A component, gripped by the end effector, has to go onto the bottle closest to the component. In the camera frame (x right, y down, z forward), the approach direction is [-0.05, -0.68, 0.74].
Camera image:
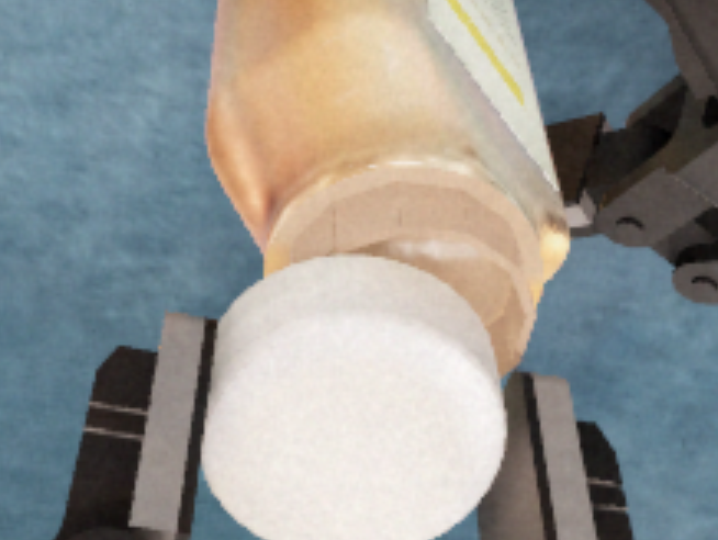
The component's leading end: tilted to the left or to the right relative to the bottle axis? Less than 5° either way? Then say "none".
none
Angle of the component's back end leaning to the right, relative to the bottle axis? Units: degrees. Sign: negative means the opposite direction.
1
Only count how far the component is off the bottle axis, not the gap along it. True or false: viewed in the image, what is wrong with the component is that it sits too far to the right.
False
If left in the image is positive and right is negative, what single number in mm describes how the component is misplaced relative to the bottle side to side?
+8.7 mm
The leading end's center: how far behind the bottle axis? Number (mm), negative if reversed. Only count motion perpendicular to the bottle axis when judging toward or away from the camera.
4.5
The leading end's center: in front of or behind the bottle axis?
behind
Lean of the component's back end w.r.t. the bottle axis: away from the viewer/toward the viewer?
toward
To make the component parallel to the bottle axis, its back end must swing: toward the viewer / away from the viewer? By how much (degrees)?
8° away
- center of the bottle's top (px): [408, 328]
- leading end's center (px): [349, 379]
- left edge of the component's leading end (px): [202, 389]
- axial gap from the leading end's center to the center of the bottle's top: 4.9 mm
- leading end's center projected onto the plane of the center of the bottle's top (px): [348, 355]
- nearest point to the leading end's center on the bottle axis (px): [410, 351]
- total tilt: 8°
